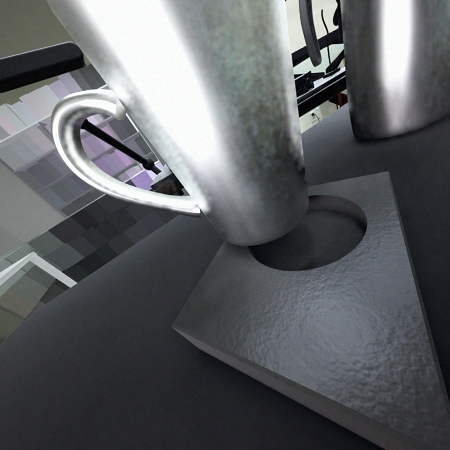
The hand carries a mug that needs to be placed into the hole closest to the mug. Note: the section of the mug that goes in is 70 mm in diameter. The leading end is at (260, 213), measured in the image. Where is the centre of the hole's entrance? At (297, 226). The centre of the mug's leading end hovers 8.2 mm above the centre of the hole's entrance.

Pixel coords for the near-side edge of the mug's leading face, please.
(268, 243)

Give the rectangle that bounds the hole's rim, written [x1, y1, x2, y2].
[247, 194, 367, 270]

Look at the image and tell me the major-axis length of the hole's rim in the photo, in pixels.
121 px

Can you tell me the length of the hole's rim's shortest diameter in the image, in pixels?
72 px

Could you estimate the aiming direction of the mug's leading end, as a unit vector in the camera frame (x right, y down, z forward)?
[0.42, 0.73, 0.54]

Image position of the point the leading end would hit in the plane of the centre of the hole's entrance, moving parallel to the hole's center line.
(263, 221)

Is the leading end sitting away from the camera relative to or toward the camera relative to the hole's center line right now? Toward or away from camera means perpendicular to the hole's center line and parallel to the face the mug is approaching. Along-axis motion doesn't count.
away

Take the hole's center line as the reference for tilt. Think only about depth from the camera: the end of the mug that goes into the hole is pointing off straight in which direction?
Away from the camera

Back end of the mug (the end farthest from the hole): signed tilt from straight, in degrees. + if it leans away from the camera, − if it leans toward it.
-3°

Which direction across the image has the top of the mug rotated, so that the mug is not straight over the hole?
Right

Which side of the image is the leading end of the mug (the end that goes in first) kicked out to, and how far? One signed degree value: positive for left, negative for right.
2°

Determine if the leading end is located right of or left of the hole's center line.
left

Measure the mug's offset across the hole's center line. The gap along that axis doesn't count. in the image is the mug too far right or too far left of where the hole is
too far left

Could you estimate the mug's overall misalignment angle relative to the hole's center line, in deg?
4°
